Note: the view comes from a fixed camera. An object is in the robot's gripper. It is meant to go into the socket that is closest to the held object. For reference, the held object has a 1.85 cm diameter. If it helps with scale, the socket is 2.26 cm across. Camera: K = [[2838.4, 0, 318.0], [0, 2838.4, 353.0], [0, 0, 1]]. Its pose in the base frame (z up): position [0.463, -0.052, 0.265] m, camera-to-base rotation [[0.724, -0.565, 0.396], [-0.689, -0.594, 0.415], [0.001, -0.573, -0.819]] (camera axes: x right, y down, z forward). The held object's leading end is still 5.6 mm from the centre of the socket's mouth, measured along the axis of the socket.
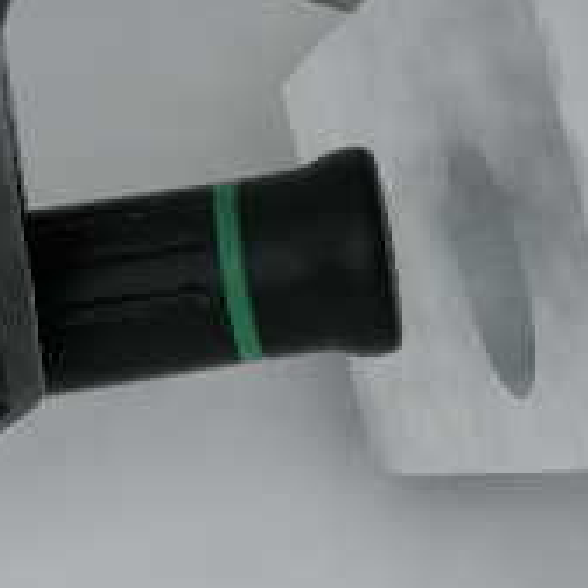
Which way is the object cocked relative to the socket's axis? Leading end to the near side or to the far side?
near side
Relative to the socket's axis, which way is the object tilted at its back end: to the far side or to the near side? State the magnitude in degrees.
far side, 13°
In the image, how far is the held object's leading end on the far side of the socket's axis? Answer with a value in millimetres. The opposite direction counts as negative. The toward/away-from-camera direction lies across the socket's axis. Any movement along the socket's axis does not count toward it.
10.4
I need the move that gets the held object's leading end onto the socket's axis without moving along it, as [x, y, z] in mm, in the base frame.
[-4.1, -8.1, 6.4]
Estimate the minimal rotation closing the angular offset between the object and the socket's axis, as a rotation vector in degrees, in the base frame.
[4, 7, 11]
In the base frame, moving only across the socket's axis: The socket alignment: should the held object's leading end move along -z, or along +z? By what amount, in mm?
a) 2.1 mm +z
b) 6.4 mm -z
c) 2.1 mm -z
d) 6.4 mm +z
d
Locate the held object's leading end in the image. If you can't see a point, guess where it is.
(393, 247)
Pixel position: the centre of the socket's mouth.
(490, 268)
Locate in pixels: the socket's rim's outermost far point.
(461, 274)
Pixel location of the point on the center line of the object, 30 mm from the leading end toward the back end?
(56, 301)
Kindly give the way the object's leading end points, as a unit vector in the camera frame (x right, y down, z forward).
[0.99, -0.15, -0.07]
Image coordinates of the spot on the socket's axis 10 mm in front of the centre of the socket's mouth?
(376, 296)
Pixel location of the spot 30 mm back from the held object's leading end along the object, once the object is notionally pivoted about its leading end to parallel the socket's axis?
(58, 327)
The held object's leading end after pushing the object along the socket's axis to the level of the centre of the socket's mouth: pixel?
(454, 233)
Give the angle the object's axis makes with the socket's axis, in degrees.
14°
